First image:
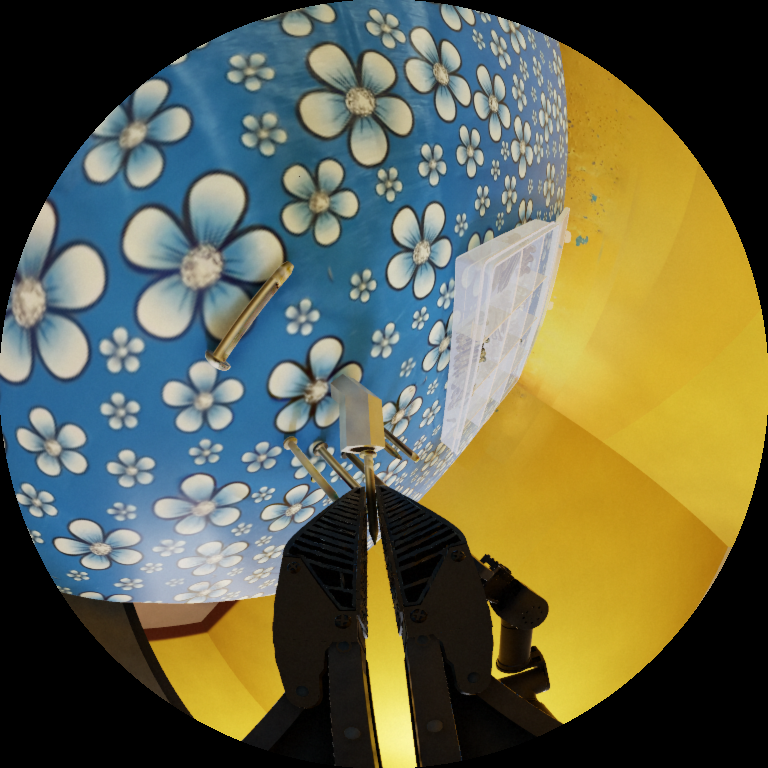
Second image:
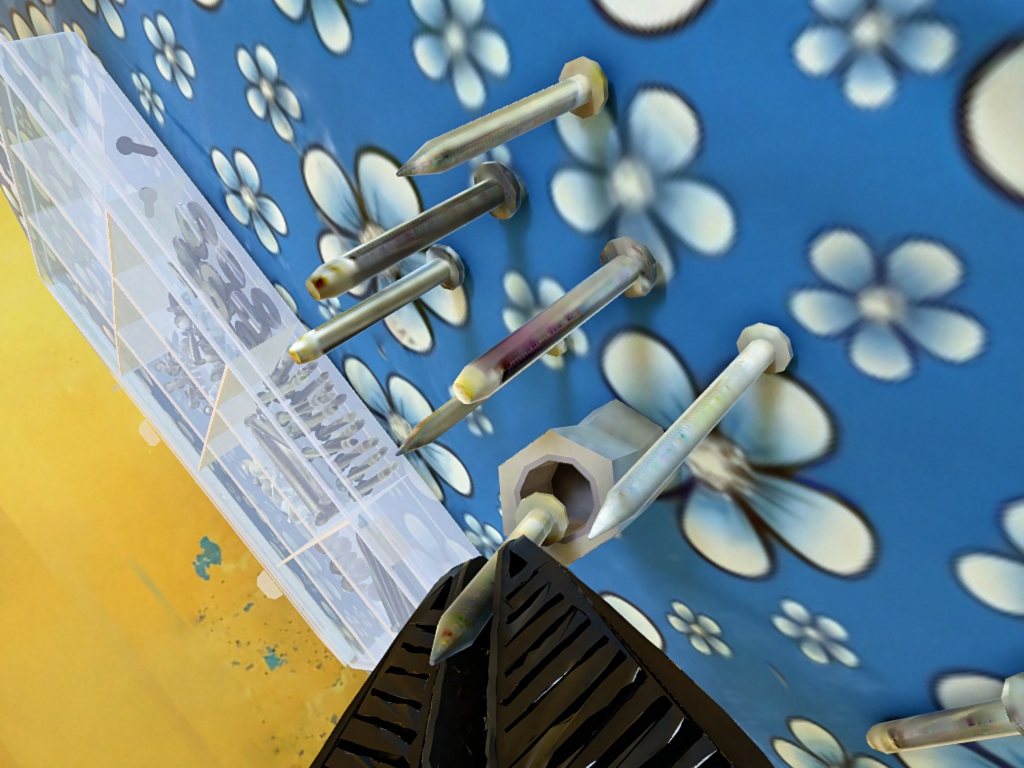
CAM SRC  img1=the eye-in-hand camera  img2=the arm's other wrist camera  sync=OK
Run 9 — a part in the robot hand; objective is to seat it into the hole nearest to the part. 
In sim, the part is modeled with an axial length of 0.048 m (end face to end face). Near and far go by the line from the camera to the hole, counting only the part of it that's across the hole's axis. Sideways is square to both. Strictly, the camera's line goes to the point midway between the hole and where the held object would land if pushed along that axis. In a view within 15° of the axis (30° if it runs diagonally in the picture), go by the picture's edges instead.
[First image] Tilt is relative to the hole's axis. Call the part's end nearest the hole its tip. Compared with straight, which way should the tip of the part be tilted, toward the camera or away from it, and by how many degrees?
Toward the camera, 10°

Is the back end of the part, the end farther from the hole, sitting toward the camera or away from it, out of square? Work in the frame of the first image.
Toward the camera

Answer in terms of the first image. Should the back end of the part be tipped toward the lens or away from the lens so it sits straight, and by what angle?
Away from the lens, 10°

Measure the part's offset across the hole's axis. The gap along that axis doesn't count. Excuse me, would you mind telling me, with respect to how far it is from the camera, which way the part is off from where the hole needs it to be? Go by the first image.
Too near the camera

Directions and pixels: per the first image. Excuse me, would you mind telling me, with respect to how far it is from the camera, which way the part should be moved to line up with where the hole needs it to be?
Farther from the camera

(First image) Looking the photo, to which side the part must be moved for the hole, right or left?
Left
